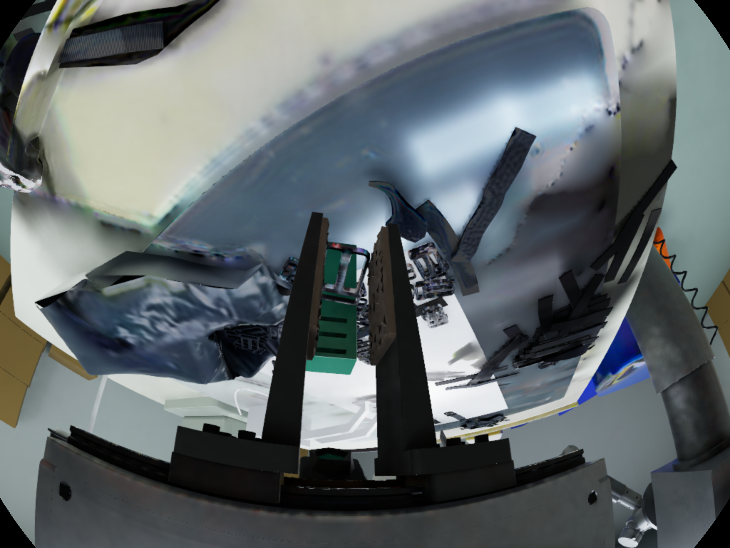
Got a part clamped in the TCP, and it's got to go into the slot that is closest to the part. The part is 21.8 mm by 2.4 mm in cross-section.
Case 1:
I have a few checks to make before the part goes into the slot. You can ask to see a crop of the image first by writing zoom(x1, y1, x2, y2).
zoom(260, 220, 390, 350)
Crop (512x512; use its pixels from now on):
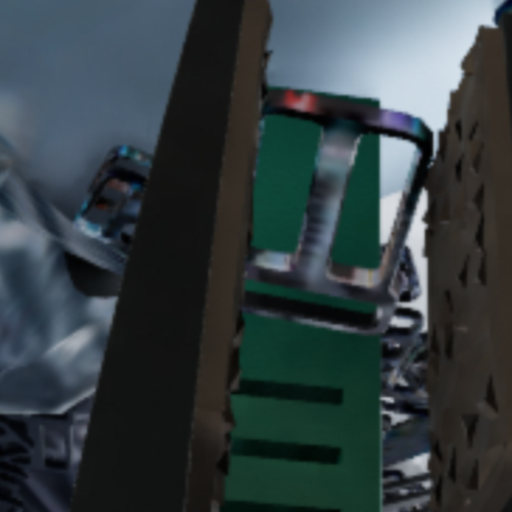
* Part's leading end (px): (299, 316)
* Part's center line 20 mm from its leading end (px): (322, 210)
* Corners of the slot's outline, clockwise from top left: (190, 432), (342, 447), (341, 465), (188, 450)
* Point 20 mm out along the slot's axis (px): (280, 377)
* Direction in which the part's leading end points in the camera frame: [-0.20, 0.65, 0.73]
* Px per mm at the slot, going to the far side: 5.9
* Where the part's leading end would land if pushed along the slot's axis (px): (272, 448)
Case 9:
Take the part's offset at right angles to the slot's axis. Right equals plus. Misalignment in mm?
0.8 mm
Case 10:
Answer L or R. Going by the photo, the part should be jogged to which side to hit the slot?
L
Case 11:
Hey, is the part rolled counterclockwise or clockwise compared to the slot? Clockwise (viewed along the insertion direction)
Clockwise
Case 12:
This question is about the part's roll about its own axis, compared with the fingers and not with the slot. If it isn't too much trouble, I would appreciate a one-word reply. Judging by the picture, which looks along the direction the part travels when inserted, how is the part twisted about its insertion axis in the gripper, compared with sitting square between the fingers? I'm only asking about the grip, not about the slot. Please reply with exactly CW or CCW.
CW
